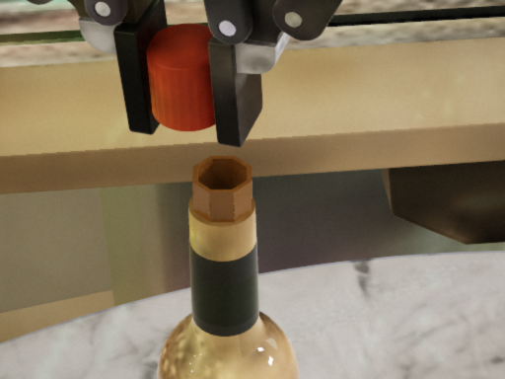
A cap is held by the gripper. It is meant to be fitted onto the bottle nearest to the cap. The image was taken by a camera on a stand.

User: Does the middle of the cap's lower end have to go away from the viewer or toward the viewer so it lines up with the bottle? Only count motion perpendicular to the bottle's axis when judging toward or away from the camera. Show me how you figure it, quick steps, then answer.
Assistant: Lower end at (190, 106), bottle at (221, 173)
Gap along the axis ≈ 20.1 mm
Pushed straight on, it lands at (193, 160)
Its miss has a component of 14.6 px away from the viewer
Scale that way ≈ 2.06 px/mm
Offset = 14.6 / 2.06 = 7.1 mm
Answer: toward

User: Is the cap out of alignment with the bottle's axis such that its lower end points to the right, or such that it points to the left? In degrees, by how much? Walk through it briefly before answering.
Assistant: Lower end at (190, 106)
20 mm back along its center line: (183, 51)
If it were straight, that would be at (187, 48)
The difference has a component of 3.6 px to the left
At about 3.54 px/mm, that's 3.6 / 3.54 = 1.0 mm
Its tail end leans asin(1.0 / 20) = 3° that way, so its lower end points to the right
Answer: 3 degrees right

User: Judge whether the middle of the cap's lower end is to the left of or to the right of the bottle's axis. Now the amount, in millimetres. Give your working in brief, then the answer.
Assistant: Lower end at (190, 106), bottle at (221, 173)
Gap along the axis ≈ 20.1 mm
Pushed straight on, it lands at (193, 160)
Its miss has a component of 27.9 px to the left
Scale that way ≈ 3.32 px/mm
Offset = 27.9 / 3.32 = 8.4 mm
Answer: 8.4 mm left

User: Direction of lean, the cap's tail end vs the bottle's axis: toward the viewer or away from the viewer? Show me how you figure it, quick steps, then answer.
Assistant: Lower end at (190, 106)
20 mm back along its center line: (183, 51)
If it were straight, that would be at (187, 48)
The difference has a component of 2.5 px toward the viewer
At about 1.94 px/mm, that's 2.5 / 1.94 = 1.3 mm
Its tail end leans asin(1.3 / 20) = 4° that way, so its lower end points away from the viewer
Answer: toward
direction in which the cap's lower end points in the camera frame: [0.06, 0.73, 0.69]
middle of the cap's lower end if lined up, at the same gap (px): (219, 119)
